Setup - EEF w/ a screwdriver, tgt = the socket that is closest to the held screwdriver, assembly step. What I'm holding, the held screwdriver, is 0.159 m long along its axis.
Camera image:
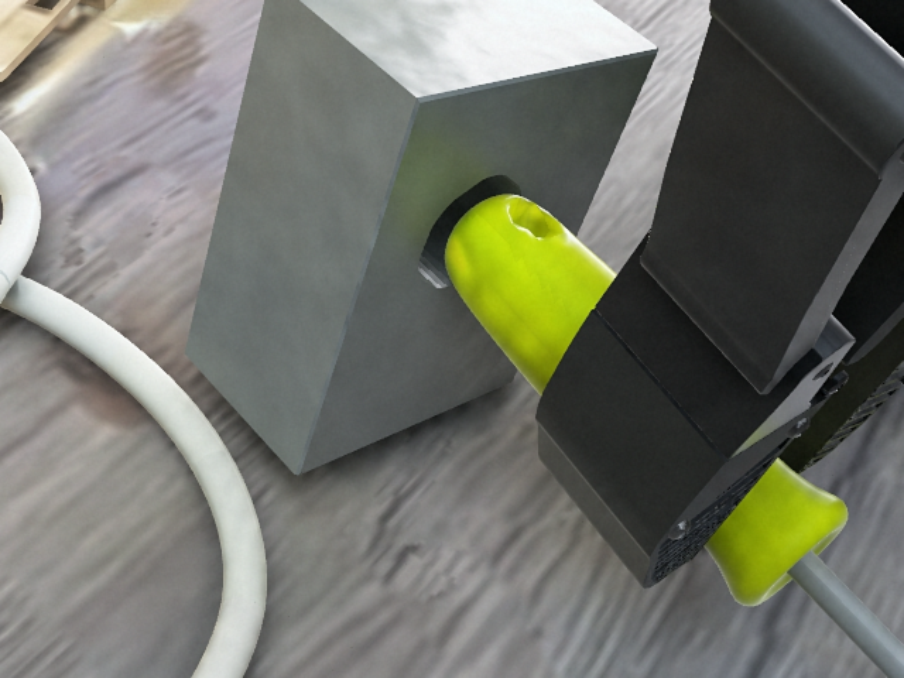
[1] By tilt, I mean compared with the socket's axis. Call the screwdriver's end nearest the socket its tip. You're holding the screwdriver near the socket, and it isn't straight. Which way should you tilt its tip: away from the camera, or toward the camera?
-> away

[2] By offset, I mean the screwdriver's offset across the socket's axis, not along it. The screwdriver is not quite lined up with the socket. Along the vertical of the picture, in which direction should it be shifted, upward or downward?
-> Downward

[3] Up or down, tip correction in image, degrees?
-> Down 5°

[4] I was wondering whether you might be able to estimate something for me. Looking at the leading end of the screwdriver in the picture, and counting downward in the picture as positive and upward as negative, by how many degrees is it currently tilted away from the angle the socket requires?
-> -5°

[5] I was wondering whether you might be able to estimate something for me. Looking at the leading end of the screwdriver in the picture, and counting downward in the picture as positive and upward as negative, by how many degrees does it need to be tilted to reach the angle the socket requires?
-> +5°

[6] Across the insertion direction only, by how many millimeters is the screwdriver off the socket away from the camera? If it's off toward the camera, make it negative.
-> -4 mm
